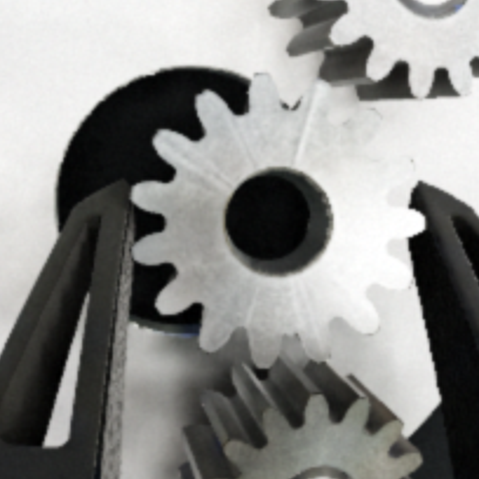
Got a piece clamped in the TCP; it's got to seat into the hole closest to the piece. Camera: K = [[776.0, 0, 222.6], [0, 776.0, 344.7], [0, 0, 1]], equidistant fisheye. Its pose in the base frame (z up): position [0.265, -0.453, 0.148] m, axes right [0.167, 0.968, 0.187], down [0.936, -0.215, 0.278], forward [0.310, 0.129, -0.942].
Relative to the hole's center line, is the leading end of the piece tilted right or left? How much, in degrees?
Right, 10.6°
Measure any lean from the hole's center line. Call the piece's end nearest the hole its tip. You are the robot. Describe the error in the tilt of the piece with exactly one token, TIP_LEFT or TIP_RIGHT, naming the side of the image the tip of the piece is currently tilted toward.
TIP_RIGHT
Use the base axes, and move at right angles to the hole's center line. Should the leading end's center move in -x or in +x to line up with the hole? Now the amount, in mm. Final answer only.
-x, 3.5 mm
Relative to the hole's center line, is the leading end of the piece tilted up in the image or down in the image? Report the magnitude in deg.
Down, 5.7°
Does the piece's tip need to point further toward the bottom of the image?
No
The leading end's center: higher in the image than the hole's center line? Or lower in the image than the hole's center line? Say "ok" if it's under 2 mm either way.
ok
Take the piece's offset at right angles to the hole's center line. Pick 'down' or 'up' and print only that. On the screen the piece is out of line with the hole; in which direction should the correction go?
up
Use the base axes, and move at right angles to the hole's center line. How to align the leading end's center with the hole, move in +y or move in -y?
-y
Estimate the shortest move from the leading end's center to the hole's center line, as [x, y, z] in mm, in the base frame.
[-3.5, -10.8, 0.0]
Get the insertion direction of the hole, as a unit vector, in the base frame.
[0.00, 0.00, -1.00]
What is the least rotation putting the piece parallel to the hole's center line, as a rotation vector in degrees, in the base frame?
[-9, 7, 0]
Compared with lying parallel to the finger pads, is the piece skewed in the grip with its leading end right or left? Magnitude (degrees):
Right, 0.1°
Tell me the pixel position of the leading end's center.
[267, 217]
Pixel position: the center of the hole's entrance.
[192, 203]
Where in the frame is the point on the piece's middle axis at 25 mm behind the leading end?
[277, 221]
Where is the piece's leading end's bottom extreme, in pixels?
[266, 338]
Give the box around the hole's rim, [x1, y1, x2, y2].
[57, 66, 324, 333]
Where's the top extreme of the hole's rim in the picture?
[192, 65]
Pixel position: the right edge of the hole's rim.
[324, 201]
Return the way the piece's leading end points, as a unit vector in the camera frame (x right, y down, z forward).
[0.00, -0.19, 0.98]
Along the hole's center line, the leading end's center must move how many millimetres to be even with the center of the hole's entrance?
Hard to tell when looking along the axis: roughly 0 to 14 mm. A look from the side would help.
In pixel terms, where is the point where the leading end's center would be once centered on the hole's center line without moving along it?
[202, 209]
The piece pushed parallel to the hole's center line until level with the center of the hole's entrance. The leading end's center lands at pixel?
[252, 210]
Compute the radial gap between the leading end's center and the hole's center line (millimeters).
11.4 mm
